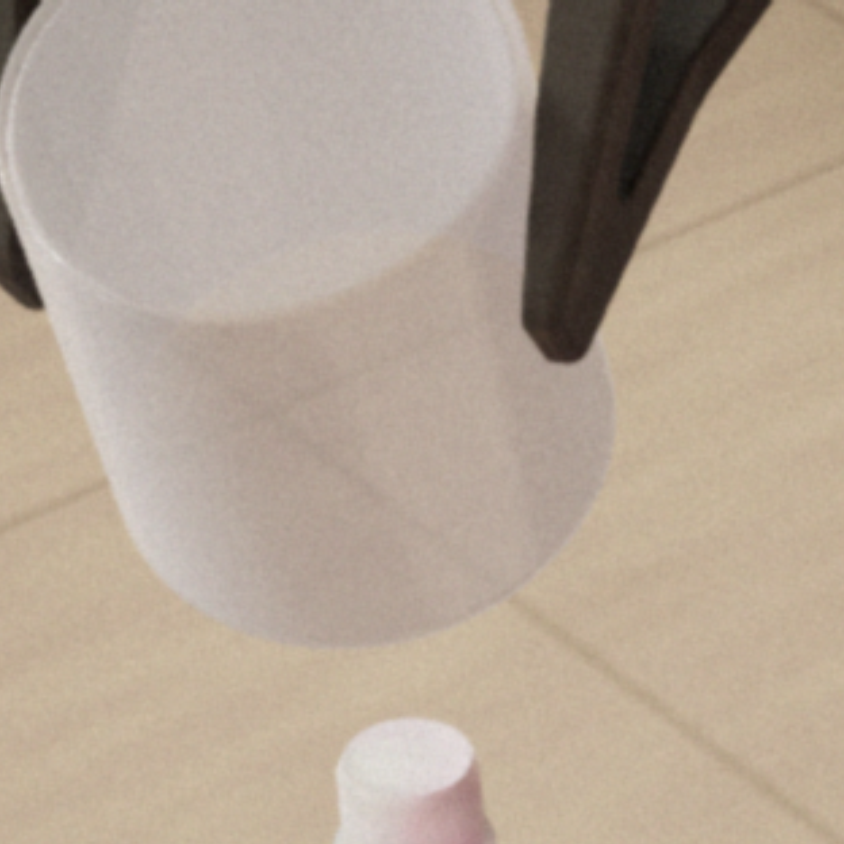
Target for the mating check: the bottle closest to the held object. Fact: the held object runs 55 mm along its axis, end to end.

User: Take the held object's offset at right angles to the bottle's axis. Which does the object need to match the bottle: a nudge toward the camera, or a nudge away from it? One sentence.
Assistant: It needs a nudge toward the camera.
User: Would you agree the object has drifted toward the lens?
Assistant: No
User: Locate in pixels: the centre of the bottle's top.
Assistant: [407, 757]
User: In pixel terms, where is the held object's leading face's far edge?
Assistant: [333, 231]
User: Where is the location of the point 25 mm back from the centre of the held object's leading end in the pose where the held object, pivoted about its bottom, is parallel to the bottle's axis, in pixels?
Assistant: [343, 217]
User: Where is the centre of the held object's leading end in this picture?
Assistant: [364, 433]
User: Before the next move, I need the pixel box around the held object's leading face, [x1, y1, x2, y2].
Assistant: [114, 226, 616, 651]
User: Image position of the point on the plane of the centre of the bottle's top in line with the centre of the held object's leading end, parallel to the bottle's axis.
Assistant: [394, 738]
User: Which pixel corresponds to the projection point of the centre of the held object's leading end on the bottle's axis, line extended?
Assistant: [378, 451]
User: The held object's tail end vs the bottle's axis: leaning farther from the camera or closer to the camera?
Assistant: closer
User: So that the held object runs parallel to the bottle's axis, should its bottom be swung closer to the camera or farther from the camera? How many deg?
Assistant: 22° closer
